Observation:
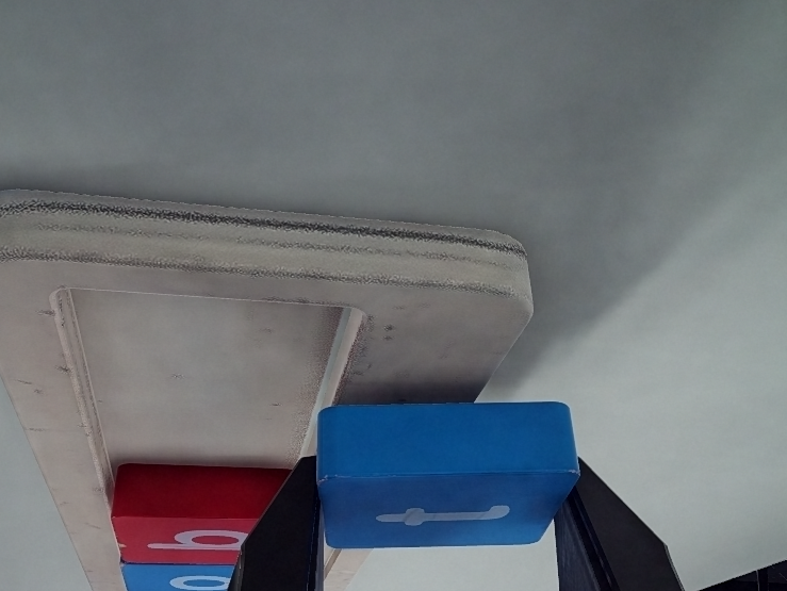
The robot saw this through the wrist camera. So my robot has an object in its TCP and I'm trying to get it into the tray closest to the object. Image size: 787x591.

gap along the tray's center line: 0.005 m
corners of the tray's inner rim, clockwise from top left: [50, 288], [366, 309], [301, 497], [105, 492]

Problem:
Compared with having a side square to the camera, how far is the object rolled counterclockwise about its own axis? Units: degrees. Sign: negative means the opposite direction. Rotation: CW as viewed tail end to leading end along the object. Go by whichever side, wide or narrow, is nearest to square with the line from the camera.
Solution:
-5
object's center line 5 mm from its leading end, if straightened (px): [438, 484]
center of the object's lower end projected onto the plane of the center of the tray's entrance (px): [434, 416]
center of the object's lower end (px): [436, 449]

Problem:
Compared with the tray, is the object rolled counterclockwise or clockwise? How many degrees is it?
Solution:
counterclockwise, 10°

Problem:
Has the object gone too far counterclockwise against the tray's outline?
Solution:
Yes
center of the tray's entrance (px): [208, 420]
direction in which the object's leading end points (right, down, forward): [-0.03, -0.85, 0.53]
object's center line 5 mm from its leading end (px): [438, 484]
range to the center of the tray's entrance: 12.5 cm

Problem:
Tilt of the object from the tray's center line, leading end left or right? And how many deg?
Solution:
0°

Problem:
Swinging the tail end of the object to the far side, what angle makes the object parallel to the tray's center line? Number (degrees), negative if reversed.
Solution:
0
